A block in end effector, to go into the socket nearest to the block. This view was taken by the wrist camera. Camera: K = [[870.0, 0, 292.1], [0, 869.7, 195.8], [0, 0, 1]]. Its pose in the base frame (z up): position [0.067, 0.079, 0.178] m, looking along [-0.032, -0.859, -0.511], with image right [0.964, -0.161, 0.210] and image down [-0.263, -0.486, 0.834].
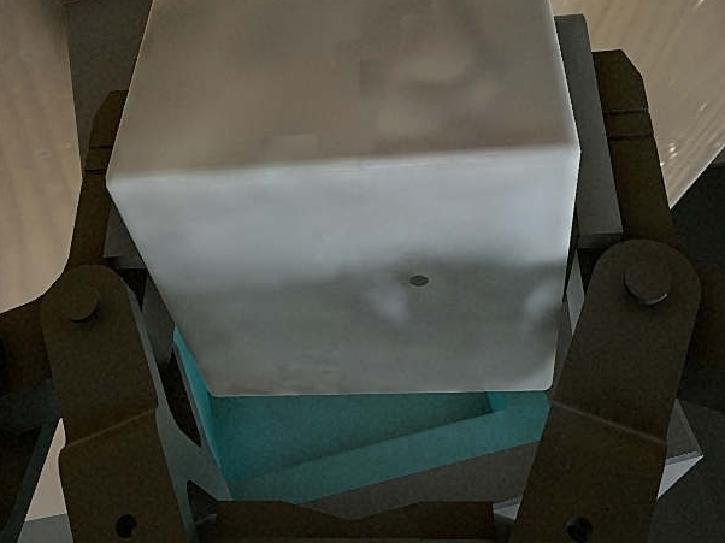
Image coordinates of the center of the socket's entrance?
(316, 305)
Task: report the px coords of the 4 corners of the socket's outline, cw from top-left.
(154, 220), (417, 147), (510, 408), (196, 491)
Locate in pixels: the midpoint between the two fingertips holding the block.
(358, 84)
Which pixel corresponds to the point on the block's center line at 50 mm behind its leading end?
(341, 38)
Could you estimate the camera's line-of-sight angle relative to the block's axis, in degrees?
36°
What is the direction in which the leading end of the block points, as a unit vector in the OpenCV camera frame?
[0.16, 0.64, 0.75]
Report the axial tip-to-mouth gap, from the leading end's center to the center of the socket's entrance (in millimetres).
16.4 mm
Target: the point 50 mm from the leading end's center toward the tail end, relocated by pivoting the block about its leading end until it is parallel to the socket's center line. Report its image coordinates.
(344, 92)
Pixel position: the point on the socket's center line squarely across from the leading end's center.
(303, 270)
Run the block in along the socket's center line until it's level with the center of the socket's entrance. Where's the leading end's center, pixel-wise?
(382, 295)
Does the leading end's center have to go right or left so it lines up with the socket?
left
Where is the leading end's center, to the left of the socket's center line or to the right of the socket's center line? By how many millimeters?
right, 12.9 mm
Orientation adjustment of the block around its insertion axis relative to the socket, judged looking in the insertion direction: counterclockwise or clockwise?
counterclockwise
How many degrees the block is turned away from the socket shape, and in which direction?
14° clockwise
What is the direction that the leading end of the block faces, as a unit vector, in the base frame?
[-0.04, -0.98, 0.19]
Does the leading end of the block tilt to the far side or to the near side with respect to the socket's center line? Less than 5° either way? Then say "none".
near side
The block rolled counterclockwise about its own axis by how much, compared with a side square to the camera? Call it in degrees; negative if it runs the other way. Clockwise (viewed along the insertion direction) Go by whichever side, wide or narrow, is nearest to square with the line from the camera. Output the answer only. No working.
-7
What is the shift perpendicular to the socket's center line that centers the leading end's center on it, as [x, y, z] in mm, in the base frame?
[-12.9, 0.0, -1.5]
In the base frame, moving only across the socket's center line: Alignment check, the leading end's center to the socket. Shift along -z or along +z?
-z
